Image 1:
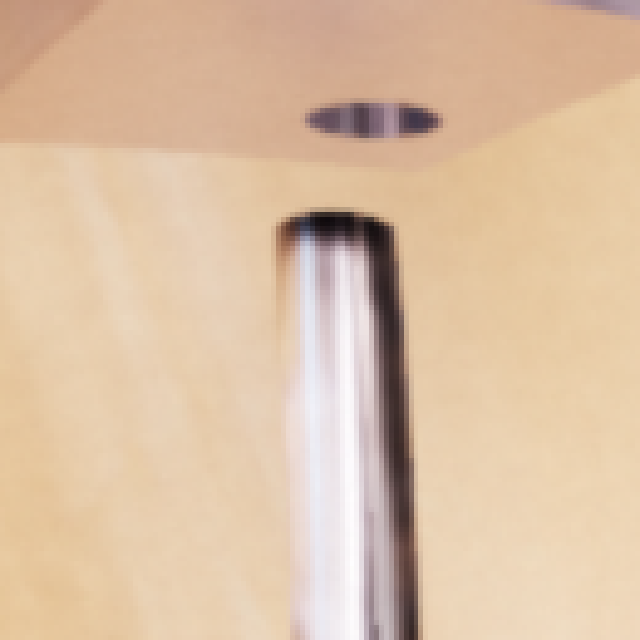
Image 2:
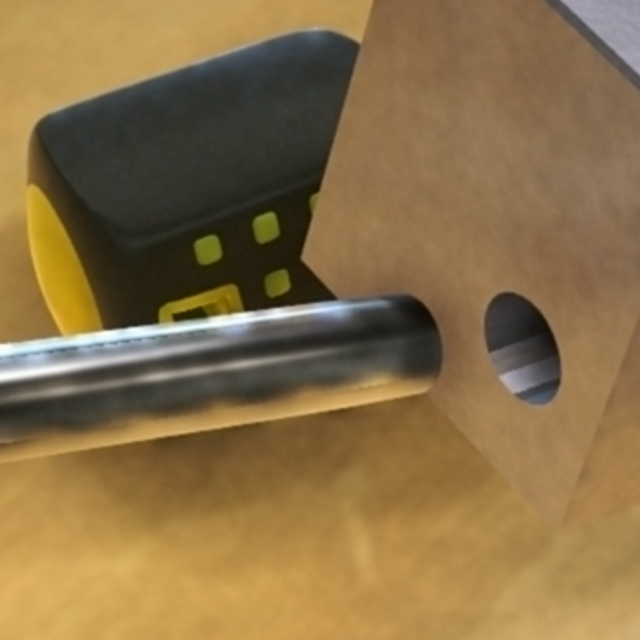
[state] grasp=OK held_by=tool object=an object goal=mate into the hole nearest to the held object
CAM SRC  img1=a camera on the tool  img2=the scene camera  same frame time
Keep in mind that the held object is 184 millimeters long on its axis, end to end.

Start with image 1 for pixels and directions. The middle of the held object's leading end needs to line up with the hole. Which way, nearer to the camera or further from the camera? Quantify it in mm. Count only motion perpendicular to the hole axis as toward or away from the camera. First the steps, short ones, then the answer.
Image 1: leading end at [335, 232], hole at [374, 120]
Image 2: leading end at [410, 344], hole at [522, 348]
Let g be the gap along the axis, d the offset away from image 1's camera, and s the offset to the right in image 1
s ≈ -3.0 mm
In image 1 it looks 7.8 mm out along the axis: 0.96 g + 0.28 d = 7.8
In image 2 it looks -3.3 mm across the axis (down is positive): 0.89 d + 0.45 s = -3.3
Solving: g = 8.8 mm, d = -2.2 mm
So: 2.2 mm further
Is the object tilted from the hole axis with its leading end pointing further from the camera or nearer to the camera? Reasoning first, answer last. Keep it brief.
If it were straight, the object would be seen about 77° from end-on
It's seen about 66° from end-on
Its tail end leans 77 - 66 = 11° nearer to the camera, so its leading end points further from the camera
So: Further
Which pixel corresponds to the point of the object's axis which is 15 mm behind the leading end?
[345, 433]
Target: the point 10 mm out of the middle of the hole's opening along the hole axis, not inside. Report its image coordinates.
[382, 255]
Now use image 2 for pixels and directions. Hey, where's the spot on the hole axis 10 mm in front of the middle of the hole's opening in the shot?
[424, 384]
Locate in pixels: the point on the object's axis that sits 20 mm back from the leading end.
[202, 370]
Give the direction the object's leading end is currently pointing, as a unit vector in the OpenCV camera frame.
[0.77, -0.12, 0.62]
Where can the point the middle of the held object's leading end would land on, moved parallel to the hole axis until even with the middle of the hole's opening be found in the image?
[495, 314]
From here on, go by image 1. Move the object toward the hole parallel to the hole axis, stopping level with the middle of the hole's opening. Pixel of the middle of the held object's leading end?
[327, 113]
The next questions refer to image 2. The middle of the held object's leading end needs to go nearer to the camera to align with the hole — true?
Yes
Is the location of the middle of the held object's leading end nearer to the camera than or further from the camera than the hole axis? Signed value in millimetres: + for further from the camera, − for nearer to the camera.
1.8
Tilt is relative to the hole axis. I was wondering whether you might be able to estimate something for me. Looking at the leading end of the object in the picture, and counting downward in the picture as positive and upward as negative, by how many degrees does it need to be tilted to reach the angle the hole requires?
-9°
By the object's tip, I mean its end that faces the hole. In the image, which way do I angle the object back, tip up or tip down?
Tip up
